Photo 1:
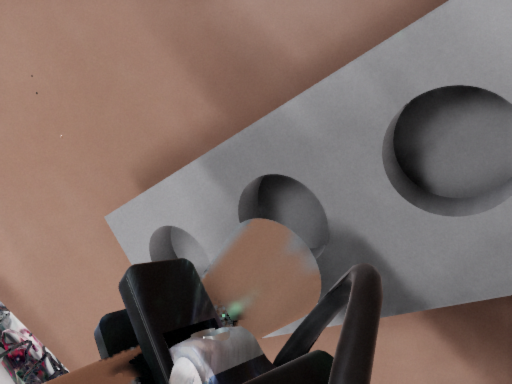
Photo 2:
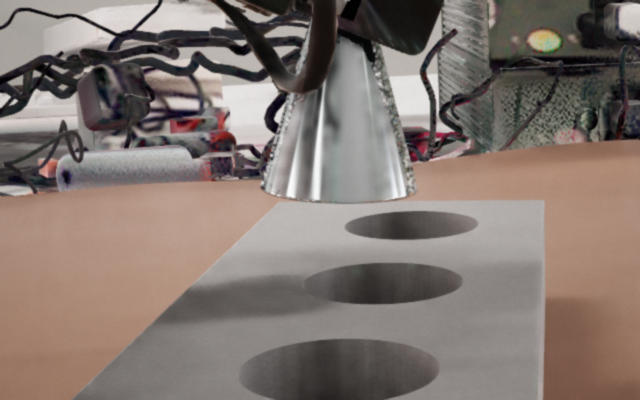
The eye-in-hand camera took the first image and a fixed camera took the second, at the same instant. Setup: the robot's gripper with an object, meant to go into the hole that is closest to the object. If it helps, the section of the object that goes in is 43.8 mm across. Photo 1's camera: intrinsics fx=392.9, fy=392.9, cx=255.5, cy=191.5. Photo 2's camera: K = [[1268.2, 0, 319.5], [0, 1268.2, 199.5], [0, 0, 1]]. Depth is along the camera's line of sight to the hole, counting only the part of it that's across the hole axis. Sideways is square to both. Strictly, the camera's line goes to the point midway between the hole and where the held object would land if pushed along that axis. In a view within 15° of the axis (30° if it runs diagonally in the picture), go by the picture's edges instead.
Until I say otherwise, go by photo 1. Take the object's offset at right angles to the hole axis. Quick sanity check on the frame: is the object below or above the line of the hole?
Below
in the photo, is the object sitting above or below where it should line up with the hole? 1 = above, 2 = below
2
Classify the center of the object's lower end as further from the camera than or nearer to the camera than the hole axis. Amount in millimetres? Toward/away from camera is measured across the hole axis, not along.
0.5 mm nearer
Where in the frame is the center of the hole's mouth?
[280, 222]
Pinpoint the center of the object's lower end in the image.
[270, 270]
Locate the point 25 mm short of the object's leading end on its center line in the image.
[233, 303]
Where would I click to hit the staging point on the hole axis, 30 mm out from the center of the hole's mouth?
[246, 252]
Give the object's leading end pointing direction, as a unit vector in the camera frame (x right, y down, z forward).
[0.54, -0.29, 0.79]
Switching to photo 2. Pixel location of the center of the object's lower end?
[339, 189]
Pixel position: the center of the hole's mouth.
[382, 282]
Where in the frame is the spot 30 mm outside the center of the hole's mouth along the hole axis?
[378, 178]
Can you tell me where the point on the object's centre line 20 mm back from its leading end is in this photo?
[340, 117]
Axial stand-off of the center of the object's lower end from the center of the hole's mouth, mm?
27.7 mm
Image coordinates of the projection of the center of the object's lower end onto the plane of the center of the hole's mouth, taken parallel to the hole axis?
[342, 285]
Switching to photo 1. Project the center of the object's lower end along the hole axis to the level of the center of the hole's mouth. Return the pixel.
[298, 239]
